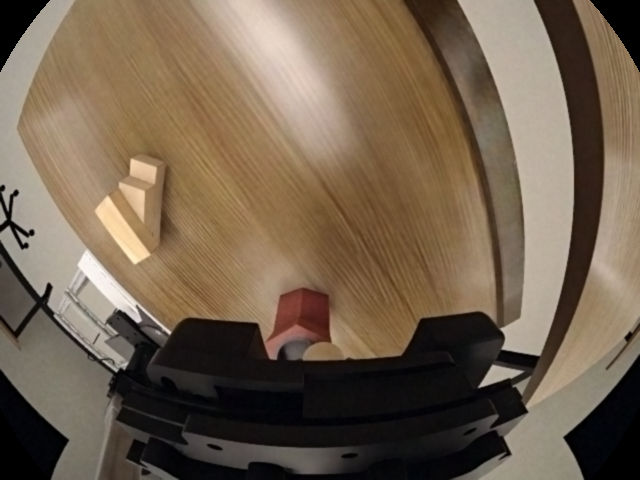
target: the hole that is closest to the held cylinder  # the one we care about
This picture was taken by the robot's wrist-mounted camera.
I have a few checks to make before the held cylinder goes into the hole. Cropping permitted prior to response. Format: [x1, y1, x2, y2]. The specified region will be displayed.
[240, 300, 380, 440]
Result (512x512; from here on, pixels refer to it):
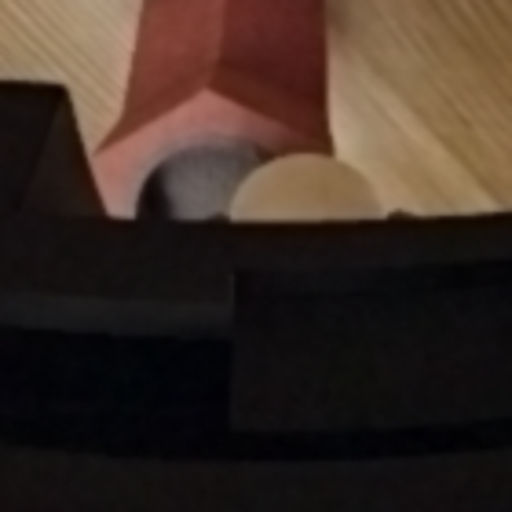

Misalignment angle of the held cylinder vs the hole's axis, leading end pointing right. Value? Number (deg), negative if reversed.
-1

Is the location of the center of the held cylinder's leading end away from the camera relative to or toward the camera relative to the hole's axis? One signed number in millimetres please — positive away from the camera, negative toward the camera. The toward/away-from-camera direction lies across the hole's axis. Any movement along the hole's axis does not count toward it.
-5.6

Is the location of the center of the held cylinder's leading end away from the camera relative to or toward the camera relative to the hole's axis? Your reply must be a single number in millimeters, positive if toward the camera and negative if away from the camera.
5.6

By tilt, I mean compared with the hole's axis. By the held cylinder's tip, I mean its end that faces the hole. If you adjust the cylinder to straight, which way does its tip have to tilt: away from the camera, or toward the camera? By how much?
Away from the camera, 8 degrees

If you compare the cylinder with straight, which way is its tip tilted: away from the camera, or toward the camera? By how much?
Toward the camera, 8 degrees

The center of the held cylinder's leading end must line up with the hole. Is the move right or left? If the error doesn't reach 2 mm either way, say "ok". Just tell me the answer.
Left

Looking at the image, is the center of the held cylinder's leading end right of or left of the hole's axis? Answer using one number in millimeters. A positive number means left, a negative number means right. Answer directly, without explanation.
-17.6
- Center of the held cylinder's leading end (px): (306, 221)
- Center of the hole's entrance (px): (216, 220)
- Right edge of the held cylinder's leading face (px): (385, 224)
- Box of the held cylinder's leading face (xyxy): [229, 153, 383, 285]
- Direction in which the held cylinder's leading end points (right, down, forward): [-0.02, 0.00, 1.00]
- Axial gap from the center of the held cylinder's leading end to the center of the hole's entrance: 12.5 mm
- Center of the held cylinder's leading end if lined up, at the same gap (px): (211, 242)
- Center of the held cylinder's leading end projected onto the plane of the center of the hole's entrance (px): (305, 201)
